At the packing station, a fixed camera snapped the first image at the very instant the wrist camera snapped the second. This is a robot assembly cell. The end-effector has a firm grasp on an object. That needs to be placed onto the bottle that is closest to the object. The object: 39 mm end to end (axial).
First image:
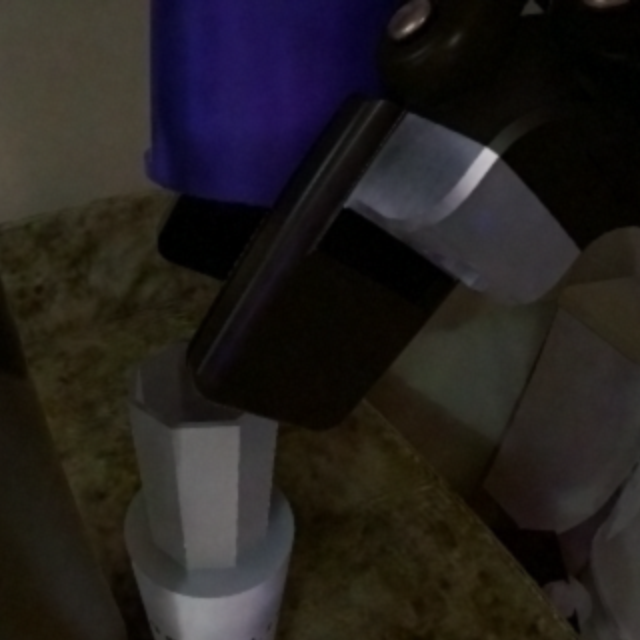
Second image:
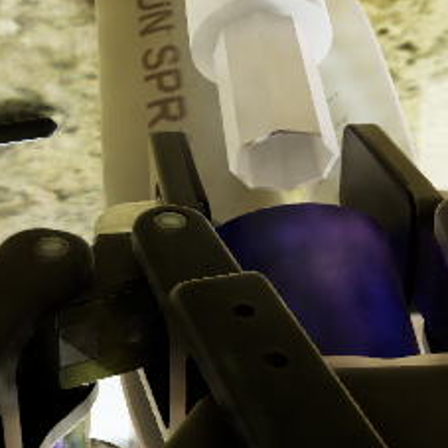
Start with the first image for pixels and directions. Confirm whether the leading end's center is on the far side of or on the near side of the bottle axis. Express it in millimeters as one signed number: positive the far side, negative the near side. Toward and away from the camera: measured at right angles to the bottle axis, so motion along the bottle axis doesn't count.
+8.2
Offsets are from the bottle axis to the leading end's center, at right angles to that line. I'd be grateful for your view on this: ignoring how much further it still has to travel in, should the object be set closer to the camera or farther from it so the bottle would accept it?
closer
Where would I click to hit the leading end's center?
[278, 170]
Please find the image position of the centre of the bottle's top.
[202, 377]
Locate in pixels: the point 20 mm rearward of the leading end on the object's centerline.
[288, 26]
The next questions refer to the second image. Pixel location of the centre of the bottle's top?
[284, 162]
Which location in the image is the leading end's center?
[288, 254]
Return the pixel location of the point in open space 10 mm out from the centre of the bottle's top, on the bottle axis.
[291, 200]
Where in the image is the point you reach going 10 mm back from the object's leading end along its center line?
[299, 304]
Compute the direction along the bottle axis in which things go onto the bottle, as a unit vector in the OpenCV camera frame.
[0.01, -0.74, 0.67]
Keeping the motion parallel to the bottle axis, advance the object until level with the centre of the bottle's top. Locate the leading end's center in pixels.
[265, 129]
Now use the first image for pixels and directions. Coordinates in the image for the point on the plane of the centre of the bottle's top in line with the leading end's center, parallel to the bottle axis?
[267, 348]
